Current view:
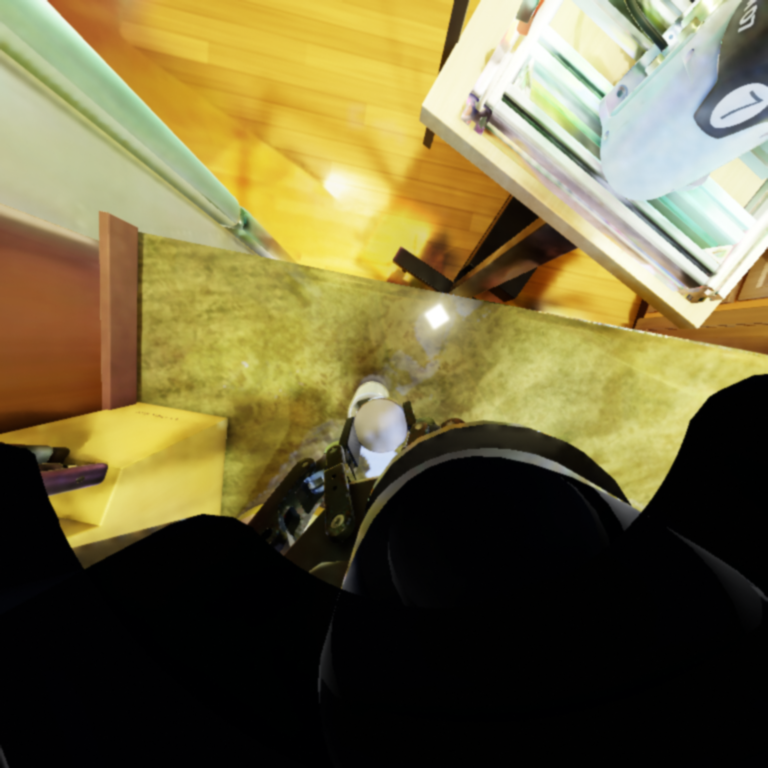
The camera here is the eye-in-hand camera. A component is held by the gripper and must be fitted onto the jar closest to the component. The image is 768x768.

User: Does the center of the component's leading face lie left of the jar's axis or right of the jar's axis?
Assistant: right

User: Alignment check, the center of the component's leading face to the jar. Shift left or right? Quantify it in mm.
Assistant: left, 12 mm

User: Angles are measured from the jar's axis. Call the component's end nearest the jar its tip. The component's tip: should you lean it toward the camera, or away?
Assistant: toward

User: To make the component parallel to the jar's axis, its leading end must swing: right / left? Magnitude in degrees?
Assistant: left, 10 degrees

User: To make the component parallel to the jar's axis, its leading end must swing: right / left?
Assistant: left

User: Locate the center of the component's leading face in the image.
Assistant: [382, 422]

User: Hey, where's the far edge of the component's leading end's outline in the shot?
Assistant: [381, 449]

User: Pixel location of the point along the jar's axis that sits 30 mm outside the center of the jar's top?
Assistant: [367, 429]

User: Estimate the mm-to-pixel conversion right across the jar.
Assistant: 1.1

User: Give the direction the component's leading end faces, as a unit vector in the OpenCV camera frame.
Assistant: [0.14, -0.02, 0.99]

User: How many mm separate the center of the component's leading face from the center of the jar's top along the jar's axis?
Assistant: Can't tell exactly from this far: roughly 3 to 24 mm. A closer look would help.

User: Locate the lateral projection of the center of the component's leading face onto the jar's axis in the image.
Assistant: [368, 422]

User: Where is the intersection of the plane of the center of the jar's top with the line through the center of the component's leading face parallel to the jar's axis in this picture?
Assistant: [382, 417]
